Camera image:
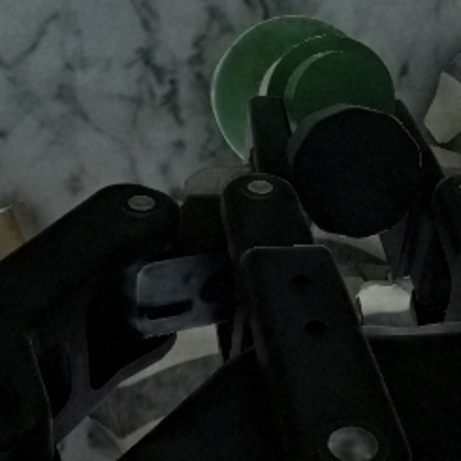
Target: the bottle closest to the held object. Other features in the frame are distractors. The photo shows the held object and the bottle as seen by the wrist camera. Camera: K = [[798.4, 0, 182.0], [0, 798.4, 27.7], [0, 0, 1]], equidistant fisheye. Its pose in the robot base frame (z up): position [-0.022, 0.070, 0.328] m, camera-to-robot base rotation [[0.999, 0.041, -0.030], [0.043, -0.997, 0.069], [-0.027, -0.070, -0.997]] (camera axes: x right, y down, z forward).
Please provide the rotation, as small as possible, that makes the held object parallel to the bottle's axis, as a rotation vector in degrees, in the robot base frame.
[-1, 0, 0]
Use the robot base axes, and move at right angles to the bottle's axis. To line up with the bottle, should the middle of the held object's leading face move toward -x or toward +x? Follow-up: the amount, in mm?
+x, 1 mm
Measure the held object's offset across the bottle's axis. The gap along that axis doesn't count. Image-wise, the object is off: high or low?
Low
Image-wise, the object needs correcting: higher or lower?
Higher
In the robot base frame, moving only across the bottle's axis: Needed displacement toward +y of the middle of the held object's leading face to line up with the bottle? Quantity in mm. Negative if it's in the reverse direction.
11
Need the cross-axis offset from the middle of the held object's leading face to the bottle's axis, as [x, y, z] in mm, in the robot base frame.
[1.0, 11.4, 0.0]
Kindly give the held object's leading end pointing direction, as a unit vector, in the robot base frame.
[0.00, 0.02, -1.00]
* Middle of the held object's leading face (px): [342, 165]
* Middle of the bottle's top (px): [344, 103]
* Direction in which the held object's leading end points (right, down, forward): [0.02, 0.05, 1.00]
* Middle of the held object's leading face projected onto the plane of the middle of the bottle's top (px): [336, 161]
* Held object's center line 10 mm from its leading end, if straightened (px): [352, 171]
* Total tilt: 1 degree
